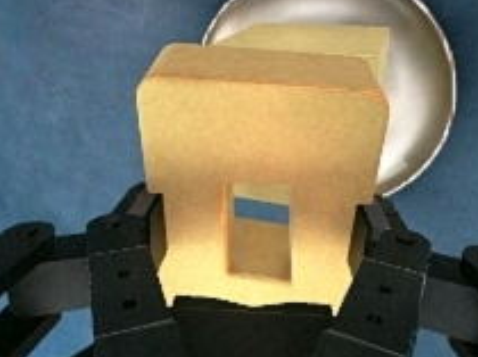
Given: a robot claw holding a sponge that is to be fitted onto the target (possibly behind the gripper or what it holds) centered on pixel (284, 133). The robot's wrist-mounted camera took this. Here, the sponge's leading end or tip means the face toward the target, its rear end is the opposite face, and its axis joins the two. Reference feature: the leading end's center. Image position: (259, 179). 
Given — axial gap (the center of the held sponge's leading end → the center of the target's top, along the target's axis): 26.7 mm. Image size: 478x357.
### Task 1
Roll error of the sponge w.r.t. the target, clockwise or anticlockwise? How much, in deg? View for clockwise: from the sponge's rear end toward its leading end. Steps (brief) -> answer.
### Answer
Across its leading end, its midline runs from (169, 174) to (350, 183)
Matched to the target, that would run from (170, 179) to (351, 178)
So it's rolled about 4° clockwise
Final answer: Clockwise, 4°
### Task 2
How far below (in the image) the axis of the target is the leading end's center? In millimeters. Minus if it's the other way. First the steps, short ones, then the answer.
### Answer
Leading end at (259, 179), target at (284, 133)
Gap along the axis ≈ 26.7 mm
Pushed straight on, it lands at (280, 150)
Its miss has a component of 16.7 px toward the bottom of the picture
Scale that way ≈ 2.17 px/mm
Offset = 16.7 / 2.17 = 7.7 mm
Final answer: +7.7
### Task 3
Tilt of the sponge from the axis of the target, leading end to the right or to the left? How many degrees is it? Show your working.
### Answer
Leading end at (259, 179)
30 mm back along its center line: (256, 236)
If it were straight, that would be at (228, 223)
The difference has a component of 26.4 px to the right
At about 3.06 px/mm, that's 26.4 / 3.06 = 8.6 mm
Its rear end leans asin(8.6 / 30) = 17° that way, so its leading end points to the left
Final answer: Left, 17°
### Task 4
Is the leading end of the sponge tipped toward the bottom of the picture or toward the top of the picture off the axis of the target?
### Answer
Up
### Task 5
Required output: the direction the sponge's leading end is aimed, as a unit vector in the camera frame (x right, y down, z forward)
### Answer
[0.05, -0.48, 0.88]
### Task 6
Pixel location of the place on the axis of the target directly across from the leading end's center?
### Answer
(264, 161)
